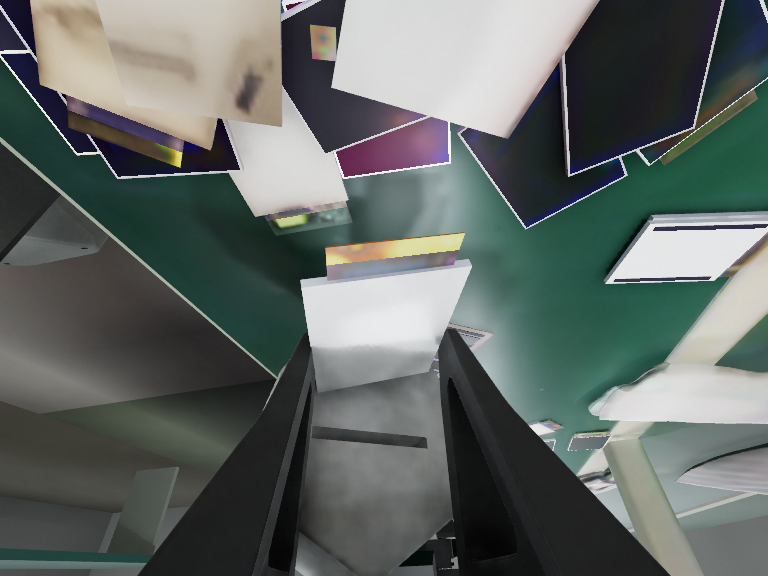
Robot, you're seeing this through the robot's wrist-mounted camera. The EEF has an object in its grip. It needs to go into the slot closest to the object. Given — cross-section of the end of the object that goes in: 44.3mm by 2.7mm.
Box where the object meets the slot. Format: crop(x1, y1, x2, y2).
crop(190, 150, 570, 530)
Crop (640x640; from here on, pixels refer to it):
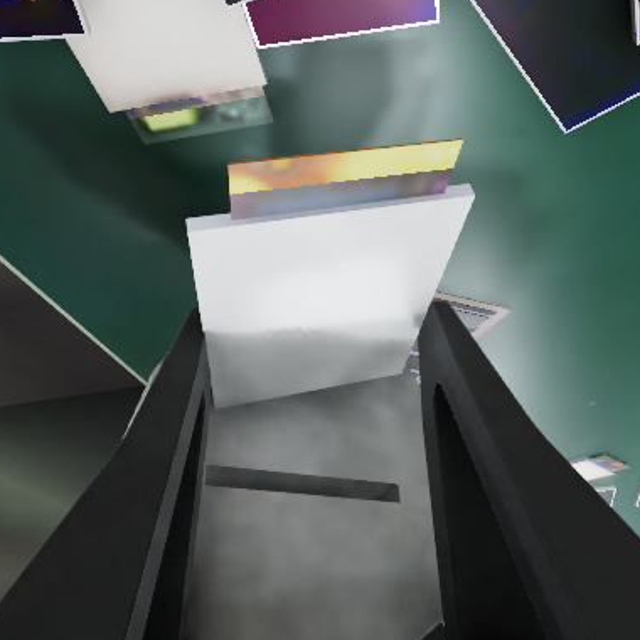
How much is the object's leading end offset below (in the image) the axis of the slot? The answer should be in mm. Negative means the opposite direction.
-19.8
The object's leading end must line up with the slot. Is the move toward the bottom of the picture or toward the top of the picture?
down
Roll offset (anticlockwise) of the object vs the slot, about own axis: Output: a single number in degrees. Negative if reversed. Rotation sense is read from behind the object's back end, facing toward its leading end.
12
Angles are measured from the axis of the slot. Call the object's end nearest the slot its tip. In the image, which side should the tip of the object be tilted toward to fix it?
Left
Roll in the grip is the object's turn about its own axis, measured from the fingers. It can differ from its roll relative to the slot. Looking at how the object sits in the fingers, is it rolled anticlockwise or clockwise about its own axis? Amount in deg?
anticlockwise, 11°
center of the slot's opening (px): (307, 484)
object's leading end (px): (310, 385)
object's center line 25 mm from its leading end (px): (319, 332)
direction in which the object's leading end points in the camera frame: [-0.09, 0.62, 0.78]
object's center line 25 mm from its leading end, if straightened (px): (356, 335)
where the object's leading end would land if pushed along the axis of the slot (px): (299, 397)
